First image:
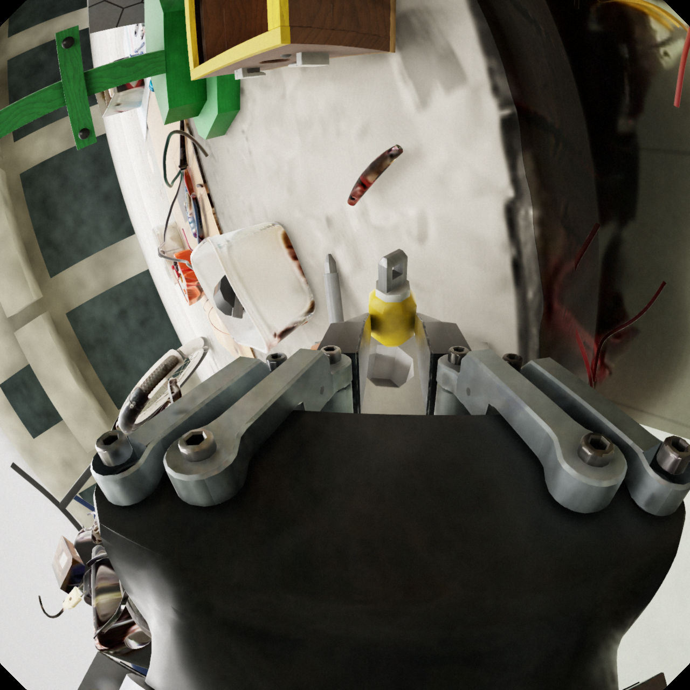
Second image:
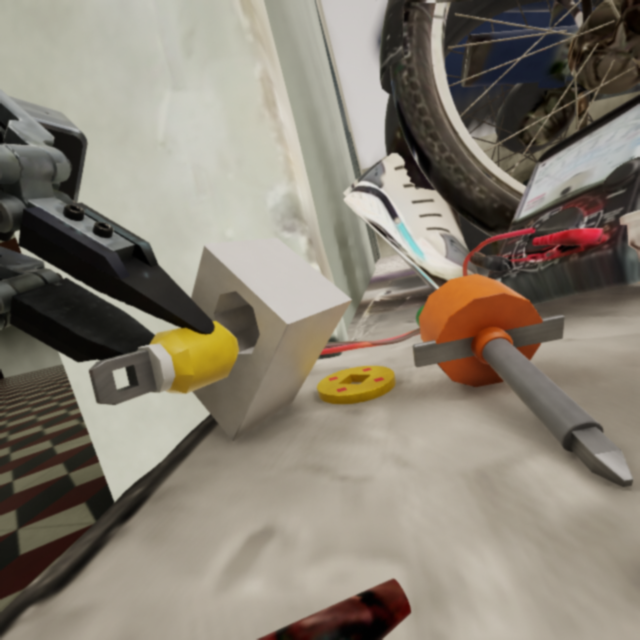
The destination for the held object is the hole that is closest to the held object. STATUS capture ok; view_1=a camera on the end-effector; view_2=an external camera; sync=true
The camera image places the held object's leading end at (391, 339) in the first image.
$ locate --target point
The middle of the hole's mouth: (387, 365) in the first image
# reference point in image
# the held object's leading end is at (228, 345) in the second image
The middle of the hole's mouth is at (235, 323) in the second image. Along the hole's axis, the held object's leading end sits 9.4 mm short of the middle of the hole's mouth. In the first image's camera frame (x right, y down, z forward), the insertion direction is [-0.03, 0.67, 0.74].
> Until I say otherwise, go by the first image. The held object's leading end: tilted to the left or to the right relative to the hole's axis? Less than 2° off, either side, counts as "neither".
Right
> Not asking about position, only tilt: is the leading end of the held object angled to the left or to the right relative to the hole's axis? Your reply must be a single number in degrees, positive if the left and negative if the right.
-7
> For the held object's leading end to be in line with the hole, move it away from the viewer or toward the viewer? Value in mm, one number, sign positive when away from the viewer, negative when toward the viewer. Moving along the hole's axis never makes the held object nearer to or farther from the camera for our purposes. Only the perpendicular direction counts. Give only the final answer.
-8.1
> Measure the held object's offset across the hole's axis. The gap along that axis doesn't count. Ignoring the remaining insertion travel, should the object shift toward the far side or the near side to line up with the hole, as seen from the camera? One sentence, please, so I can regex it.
It should shift toward the near side.
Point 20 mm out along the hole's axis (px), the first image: (393, 336)
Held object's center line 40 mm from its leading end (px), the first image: (392, 267)
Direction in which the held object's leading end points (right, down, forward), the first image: [0.08, 0.69, 0.72]
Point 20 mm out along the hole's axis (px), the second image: (191, 337)
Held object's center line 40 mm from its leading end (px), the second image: (119, 379)
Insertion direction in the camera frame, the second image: [0.59, -0.24, 0.77]
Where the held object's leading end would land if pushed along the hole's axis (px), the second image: (247, 337)
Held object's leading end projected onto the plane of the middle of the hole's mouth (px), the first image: (388, 352)
